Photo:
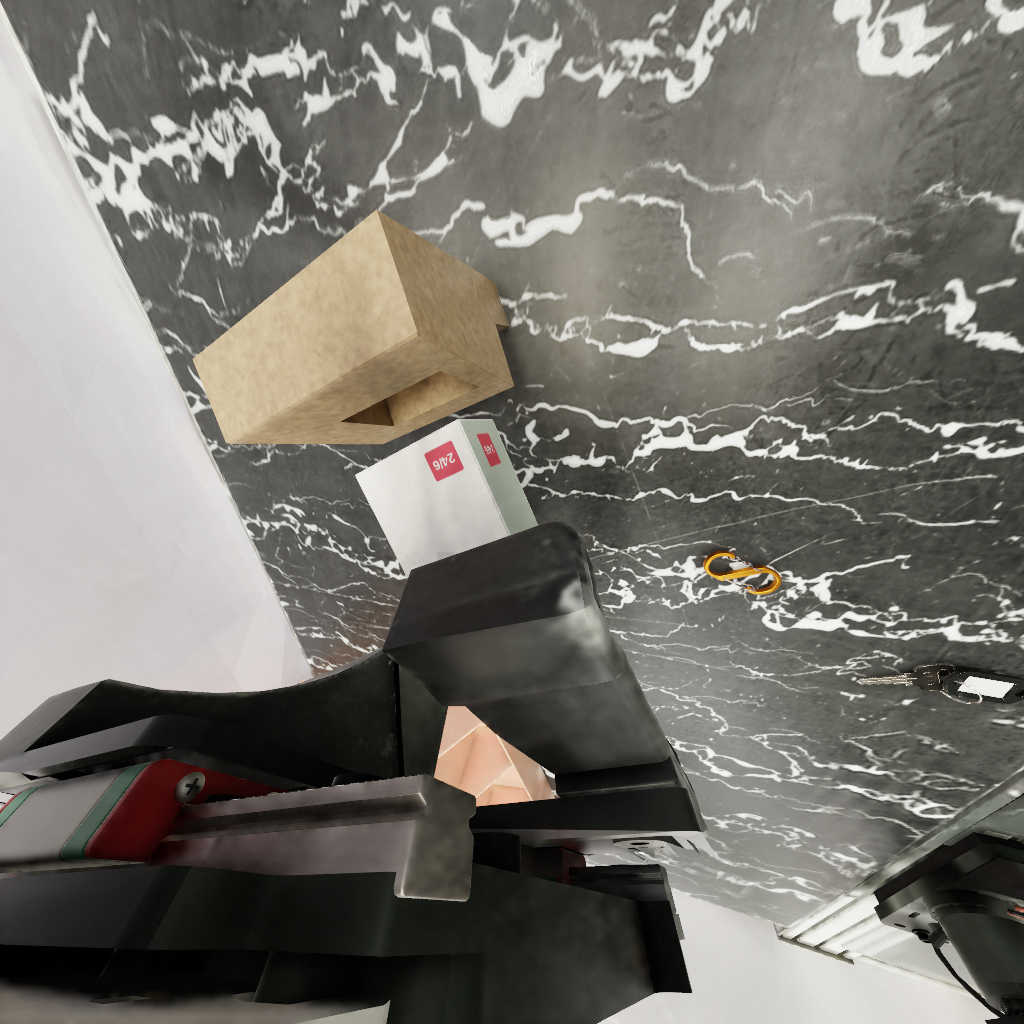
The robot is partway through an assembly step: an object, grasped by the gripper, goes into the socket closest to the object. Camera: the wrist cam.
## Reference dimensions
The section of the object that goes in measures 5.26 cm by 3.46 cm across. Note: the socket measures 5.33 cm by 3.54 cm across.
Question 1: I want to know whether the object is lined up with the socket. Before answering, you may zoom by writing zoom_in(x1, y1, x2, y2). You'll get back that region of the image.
zoom_in(190, 270, 540, 620)
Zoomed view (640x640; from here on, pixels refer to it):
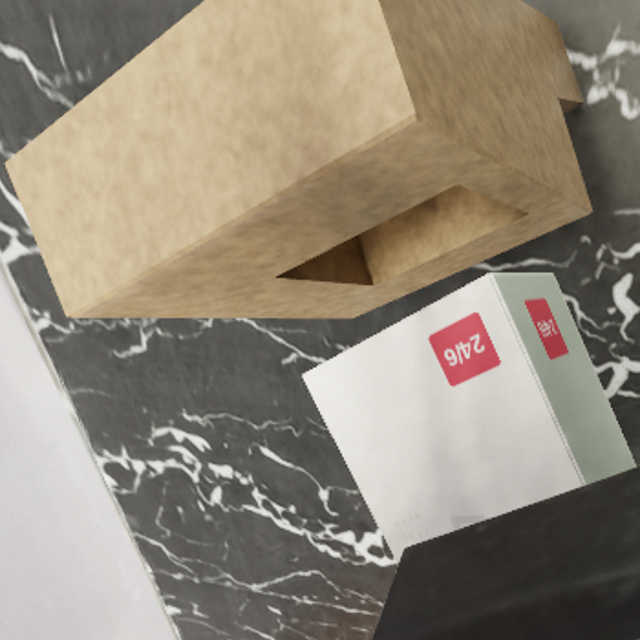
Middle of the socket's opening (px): (408, 244)
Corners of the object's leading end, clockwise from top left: (299, 375), (490, 270), (553, 271), (393, 354)
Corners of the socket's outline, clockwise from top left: (273, 277), (457, 184), (530, 213), (373, 285)
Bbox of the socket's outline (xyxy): [273, 184, 530, 285]
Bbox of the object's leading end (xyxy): [299, 270, 553, 375]
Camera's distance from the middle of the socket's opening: 15.7 cm
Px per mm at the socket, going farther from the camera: 1.3
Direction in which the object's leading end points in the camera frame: [-0.40, -0.90, -0.14]
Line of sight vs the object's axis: 81 degrees
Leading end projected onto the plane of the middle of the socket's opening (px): (401, 230)
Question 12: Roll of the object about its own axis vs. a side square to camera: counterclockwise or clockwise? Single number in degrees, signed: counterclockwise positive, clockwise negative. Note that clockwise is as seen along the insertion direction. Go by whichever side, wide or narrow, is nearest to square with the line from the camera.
+31
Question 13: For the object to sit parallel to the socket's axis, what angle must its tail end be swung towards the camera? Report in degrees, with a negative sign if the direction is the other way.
+1
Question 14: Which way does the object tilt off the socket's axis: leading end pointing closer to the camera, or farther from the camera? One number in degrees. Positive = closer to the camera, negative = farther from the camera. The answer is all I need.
+1
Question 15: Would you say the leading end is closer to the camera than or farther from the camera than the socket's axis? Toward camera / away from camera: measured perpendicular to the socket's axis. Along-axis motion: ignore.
Closer
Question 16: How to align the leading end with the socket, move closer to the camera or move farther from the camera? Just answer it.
Farther
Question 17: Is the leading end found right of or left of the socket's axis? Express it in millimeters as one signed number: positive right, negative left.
0
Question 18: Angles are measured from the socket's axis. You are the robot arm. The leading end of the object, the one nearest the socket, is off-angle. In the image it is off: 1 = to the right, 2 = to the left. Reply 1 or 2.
2
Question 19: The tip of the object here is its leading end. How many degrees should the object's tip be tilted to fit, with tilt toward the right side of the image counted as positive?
7°
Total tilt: 7 degrees
